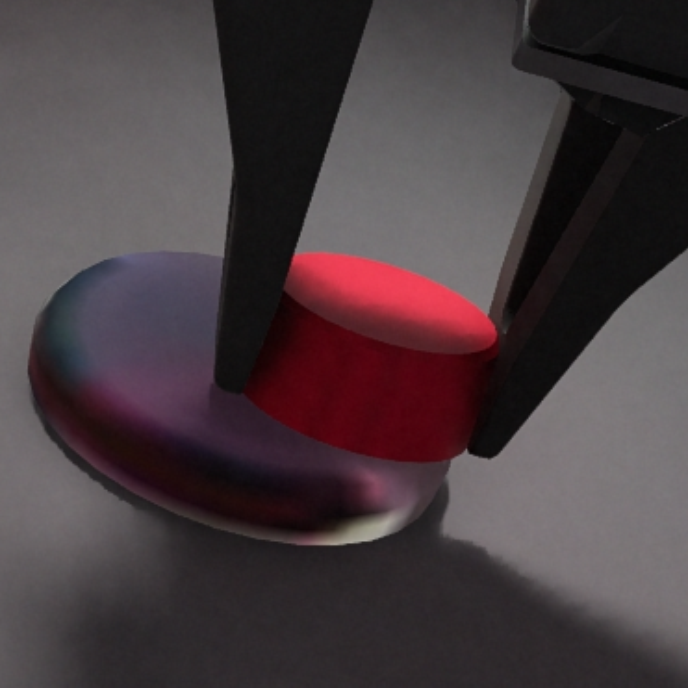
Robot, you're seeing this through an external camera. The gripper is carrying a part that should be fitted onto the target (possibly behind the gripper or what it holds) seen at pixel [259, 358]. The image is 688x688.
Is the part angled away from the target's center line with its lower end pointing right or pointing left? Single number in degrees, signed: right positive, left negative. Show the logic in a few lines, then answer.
Lower end at [352, 405]
10 mm back along its center line: [376, 331]
If it were straight, that would be at [378, 338]
The difference has a component of 3.7 px left
At about 8.27 px/mm, that's 3.7 / 8.27 = 0.4 mm
Its rear end leans asin(0.4 / 10) = 2° that way, so its lower end points right
Final answer: 2

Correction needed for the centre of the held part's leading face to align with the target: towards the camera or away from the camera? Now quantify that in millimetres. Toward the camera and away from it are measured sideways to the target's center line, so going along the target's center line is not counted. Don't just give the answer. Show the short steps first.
Lower end at [352, 405], target at [259, 358]
Gap along the axis ≈ 4.1 mm
Pushed straight on, it lands at [342, 432]
Its miss has a component of 41.0 px towards the camera
Scale that way ≈ 4.0 px/mm
Offset = 41.0 / 4.0 = 10.2 mm
Final answer: Away, 10.2 mm

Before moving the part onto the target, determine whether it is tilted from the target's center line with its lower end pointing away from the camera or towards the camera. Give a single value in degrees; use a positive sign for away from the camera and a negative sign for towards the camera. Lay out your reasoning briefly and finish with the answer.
Lower end at [352, 405]
10 mm back along its center line: [376, 331]
If it were straight, that would be at [378, 338]
The difference has a component of 6.0 px away from the camera
At about 3.92 px/mm, that's 6.0 / 3.92 = 1.5 mm
Its rear end leans asin(1.5 / 10) = 9° that way, so its lower end points towards the camera
Final answer: -9
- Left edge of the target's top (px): [67, 287]
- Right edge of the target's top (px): [450, 429]
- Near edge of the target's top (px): [219, 456]
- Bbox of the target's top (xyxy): [63, 247, 447, 479]
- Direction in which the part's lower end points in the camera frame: [-0.29, 0.90, 0.32]
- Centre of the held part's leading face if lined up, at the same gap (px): [269, 331]
